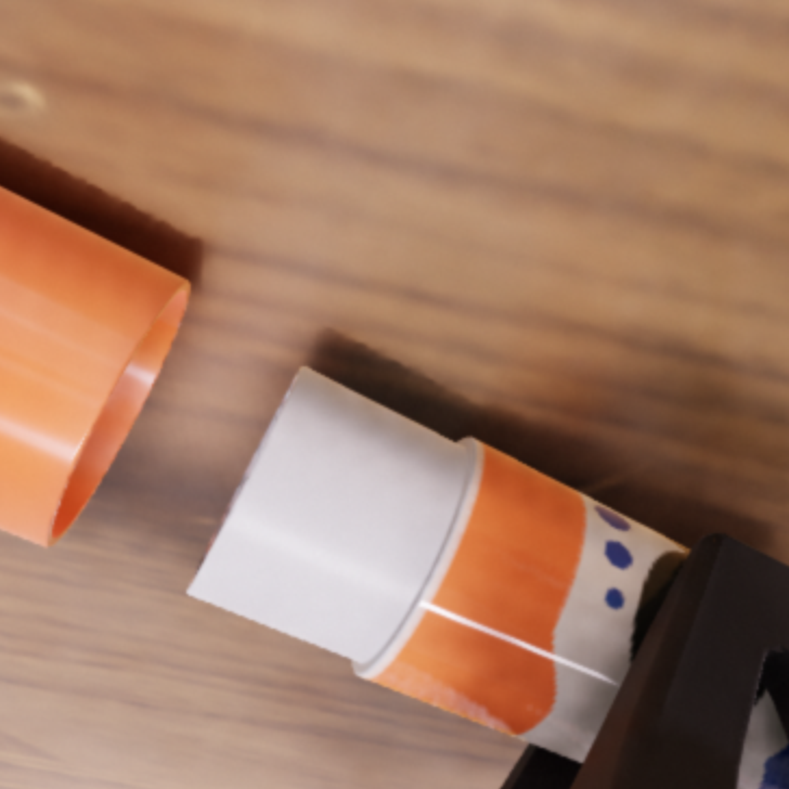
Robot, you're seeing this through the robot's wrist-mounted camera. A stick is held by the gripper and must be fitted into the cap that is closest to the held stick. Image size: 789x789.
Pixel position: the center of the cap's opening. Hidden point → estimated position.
[122, 413]

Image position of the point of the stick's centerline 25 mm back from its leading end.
[475, 581]

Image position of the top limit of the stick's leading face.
[301, 365]

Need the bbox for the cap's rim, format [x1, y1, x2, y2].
[52, 290, 186, 538]

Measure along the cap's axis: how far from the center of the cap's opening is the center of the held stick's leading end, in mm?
11.8 mm

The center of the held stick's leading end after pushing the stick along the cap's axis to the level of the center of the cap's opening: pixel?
[118, 420]

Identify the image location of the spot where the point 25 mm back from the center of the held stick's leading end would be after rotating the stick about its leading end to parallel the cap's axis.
[475, 581]

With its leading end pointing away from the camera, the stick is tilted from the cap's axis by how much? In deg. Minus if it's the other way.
0
